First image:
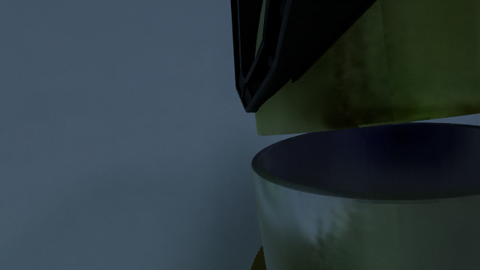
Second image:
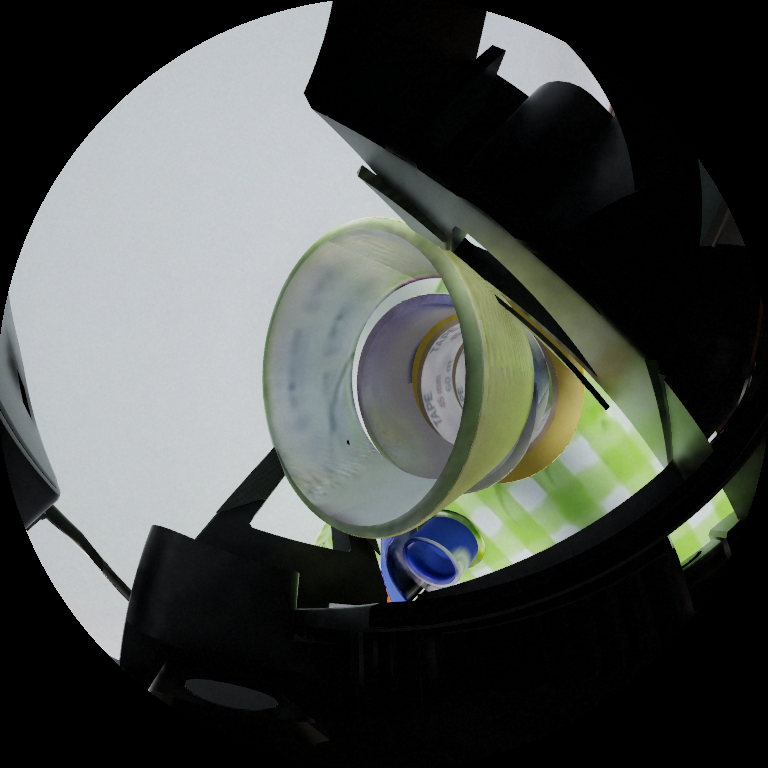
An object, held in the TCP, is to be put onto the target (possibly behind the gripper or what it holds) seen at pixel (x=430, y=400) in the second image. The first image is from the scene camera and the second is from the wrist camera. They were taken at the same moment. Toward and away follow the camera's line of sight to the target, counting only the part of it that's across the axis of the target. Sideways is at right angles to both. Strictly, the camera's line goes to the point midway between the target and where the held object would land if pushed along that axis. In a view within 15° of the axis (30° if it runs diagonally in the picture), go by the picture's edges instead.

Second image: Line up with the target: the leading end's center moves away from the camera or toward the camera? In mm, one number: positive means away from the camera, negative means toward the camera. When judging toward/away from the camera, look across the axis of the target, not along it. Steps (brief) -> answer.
The second image: leading end at [420, 378], target at [430, 400]
The first image: leading end at [370, 121], target at [372, 146]
Let g be the gap along the axis, d the offset away from the second image's camera, and s the offset downward in the second image
s ≈ -9.3 mm
In the second image it looks 0.5 mm out along the axis: 0.55 g + 0.83 d + 0.07 s = 0.5
In the first image it looks 9.4 mm out along the axis: 0.97 g - 0.09 d - 0.24 s = 9.4
Solving: g = 7.1 mm, d = -3.3 mm
Answer: 3.3
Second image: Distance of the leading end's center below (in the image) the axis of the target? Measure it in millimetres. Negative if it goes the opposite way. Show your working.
Leading end at [420, 378], target at [430, 400]
Gap along the axis ≈ 7.1 mm
Pushed straight on, it lands at [430, 375]
Its miss has a component of 23.5 px up in the image
Scale that way ≈ 2.54 px/mm
Offset = 23.5 / 2.54 = 9.3 mm
Answer: -9.3
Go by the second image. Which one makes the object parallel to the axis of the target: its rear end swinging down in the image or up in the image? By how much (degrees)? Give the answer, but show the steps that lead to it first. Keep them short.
Leading end at [420, 378]
30 mm back along its center line: [360, 377]
If it were straight, that would be at [362, 393]
The difference has a component of 15.7 px up in the image
At about 3.51 px/mm, that's 15.7 / 3.51 = 4.5 mm
Its rear end leans asin(4.5 / 30) = 9° that way, so its leading end points down in the image
Answer: 9 deg down
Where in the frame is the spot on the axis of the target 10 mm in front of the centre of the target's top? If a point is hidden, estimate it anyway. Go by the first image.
[370, 118]
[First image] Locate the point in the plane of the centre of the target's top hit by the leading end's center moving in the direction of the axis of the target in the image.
[371, 140]
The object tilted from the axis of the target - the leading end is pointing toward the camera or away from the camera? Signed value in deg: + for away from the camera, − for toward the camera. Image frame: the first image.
-8
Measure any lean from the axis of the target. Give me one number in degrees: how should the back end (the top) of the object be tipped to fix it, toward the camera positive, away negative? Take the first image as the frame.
+8°
